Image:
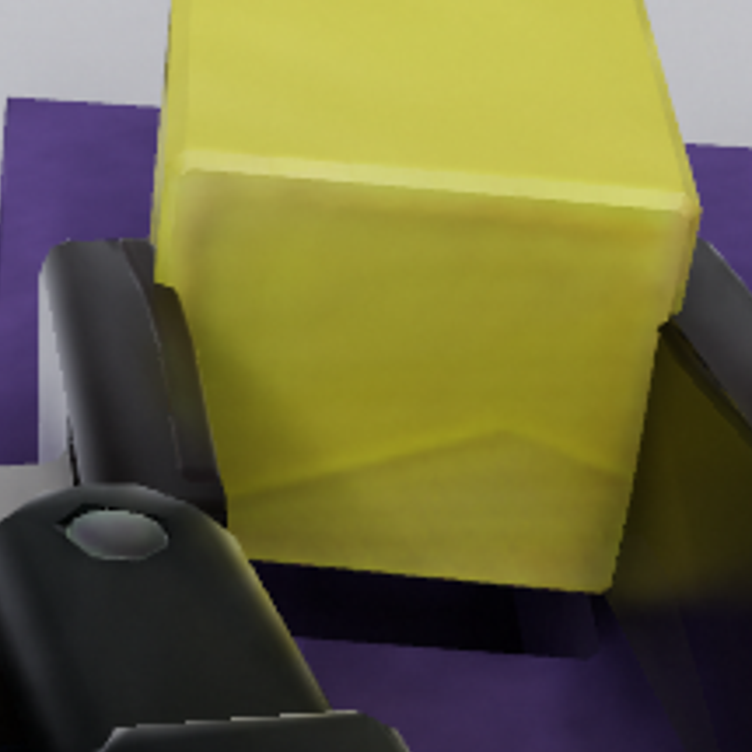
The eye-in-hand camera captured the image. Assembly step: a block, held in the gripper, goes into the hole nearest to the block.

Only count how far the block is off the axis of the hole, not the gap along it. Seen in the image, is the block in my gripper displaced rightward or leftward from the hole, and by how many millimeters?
Rightward, 2 mm
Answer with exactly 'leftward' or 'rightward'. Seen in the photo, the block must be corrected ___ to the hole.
leftward
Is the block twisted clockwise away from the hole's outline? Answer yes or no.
Yes
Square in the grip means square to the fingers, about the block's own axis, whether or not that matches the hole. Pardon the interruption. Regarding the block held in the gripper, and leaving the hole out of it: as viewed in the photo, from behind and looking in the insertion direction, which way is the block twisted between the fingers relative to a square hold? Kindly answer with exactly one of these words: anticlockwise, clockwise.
clockwise
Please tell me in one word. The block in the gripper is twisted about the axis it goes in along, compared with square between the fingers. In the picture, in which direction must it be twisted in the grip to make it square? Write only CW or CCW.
CCW
